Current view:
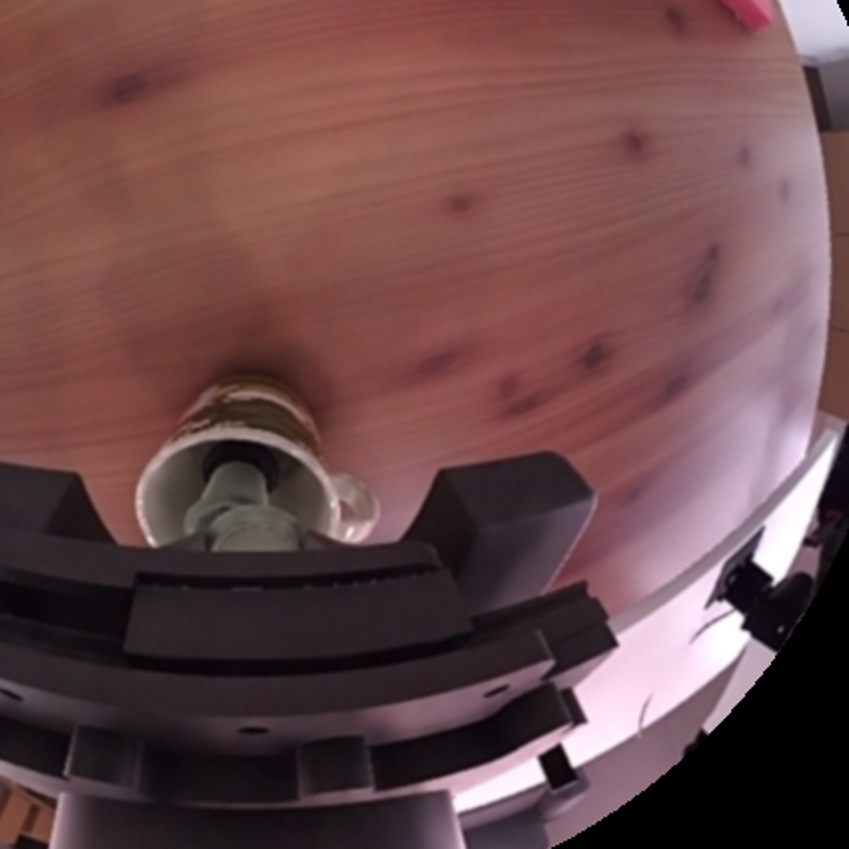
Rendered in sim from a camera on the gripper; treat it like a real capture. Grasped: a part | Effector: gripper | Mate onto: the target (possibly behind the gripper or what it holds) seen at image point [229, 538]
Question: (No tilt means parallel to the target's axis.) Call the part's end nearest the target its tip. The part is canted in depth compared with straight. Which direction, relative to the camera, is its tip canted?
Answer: Away from the camera

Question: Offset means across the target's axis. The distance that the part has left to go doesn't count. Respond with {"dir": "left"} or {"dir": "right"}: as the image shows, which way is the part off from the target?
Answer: {"dir": "right"}

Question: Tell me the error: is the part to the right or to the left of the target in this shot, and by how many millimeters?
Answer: To the right, 10 millimeters

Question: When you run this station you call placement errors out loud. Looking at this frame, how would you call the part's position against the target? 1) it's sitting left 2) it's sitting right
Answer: 2

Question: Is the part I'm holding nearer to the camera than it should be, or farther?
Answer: It's nearer than it should be.

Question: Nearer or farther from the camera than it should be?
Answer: nearer
